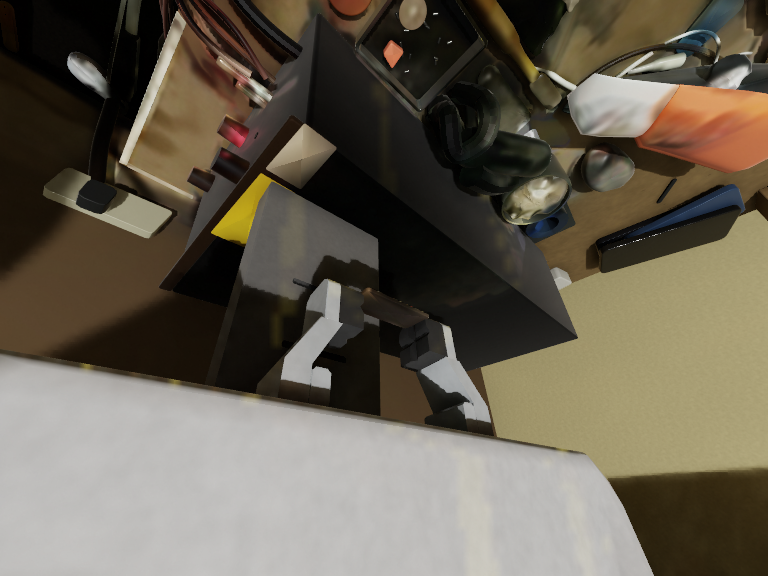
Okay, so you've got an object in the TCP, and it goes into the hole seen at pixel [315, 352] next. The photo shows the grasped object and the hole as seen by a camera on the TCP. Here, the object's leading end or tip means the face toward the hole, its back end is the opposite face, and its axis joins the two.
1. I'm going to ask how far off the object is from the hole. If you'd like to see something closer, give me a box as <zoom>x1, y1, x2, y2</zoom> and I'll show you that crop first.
<zoom>220, 240, 430, 450</zoom>
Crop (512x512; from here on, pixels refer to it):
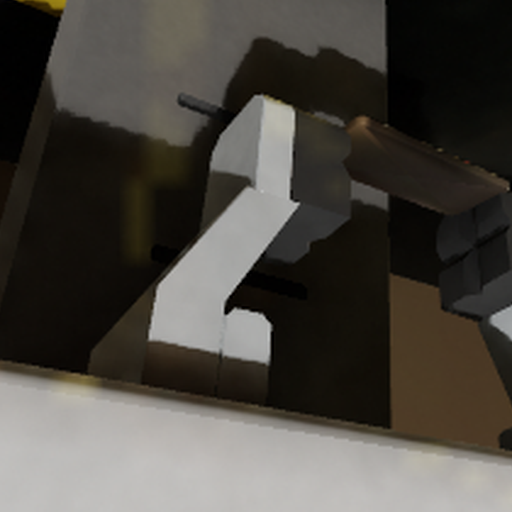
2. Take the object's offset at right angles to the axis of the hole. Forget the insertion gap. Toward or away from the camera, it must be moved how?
Toward the camera
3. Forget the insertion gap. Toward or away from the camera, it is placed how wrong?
Too far away from the camera
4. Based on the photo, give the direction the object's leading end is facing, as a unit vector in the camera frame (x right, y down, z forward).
[-0.60, 0.39, 0.69]
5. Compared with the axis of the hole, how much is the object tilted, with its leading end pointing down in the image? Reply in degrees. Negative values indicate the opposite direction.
-1
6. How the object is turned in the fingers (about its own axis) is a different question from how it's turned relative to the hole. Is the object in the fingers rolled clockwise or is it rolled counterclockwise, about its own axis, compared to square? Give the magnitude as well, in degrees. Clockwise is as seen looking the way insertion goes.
clockwise, 1 degree
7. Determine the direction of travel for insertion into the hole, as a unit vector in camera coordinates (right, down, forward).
[-0.64, 0.44, 0.63]
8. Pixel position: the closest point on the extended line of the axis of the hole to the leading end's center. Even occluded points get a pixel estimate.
(331, 212)
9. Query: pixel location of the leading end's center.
(380, 187)
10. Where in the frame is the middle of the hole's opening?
(233, 273)
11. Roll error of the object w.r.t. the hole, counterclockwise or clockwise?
clockwise
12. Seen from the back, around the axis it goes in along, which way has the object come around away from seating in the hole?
Clockwise
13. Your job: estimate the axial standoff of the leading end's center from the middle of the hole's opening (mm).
30.4 mm
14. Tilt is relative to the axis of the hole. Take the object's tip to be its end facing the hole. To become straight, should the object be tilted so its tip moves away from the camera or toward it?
It should be tilted so its tip moves toward the camera.
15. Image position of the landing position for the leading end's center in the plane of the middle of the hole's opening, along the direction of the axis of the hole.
(282, 248)
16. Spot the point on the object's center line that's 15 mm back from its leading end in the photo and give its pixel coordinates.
(436, 155)
